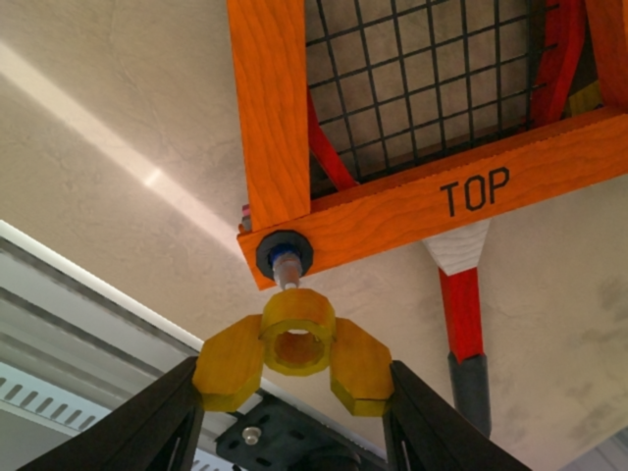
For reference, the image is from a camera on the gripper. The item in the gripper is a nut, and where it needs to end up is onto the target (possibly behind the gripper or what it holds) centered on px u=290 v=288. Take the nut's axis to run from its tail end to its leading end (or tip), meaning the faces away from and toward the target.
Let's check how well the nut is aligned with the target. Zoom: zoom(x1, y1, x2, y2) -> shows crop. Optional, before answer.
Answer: zoom(200, 230, 400, 430)
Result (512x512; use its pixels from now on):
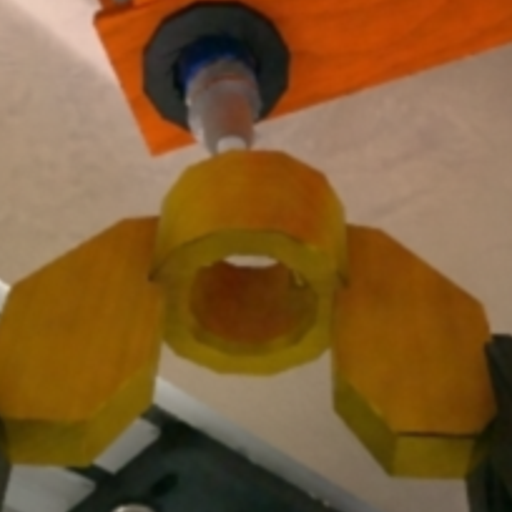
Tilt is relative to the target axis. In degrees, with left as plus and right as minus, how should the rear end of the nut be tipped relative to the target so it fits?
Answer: -9.5°
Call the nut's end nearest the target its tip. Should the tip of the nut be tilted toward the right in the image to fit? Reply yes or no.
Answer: no
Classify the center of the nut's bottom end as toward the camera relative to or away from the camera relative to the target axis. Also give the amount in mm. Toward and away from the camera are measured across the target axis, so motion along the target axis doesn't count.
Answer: toward, 6 mm
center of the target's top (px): (231, 149)
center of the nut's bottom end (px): (253, 219)
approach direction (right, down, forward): [-0.16, -0.42, 0.89]
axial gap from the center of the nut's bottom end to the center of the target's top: 25 mm
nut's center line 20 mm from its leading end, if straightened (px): (276, 343)
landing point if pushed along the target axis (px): (233, 113)
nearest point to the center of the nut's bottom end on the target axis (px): (251, 260)
